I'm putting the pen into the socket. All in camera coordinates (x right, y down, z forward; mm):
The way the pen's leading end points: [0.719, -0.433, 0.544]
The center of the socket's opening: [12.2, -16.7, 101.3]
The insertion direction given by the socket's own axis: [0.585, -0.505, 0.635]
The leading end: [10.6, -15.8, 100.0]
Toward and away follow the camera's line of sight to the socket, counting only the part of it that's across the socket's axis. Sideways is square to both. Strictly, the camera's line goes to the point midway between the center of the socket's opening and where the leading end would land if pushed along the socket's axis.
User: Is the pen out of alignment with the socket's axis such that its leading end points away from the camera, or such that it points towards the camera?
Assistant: towards

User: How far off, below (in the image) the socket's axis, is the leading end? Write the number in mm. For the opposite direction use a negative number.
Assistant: -0.3

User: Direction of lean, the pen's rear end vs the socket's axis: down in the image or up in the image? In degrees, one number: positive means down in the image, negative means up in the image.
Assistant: -8

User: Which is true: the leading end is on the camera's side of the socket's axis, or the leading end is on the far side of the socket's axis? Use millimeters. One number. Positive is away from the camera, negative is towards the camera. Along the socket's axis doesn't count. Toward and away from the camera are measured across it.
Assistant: 0.2
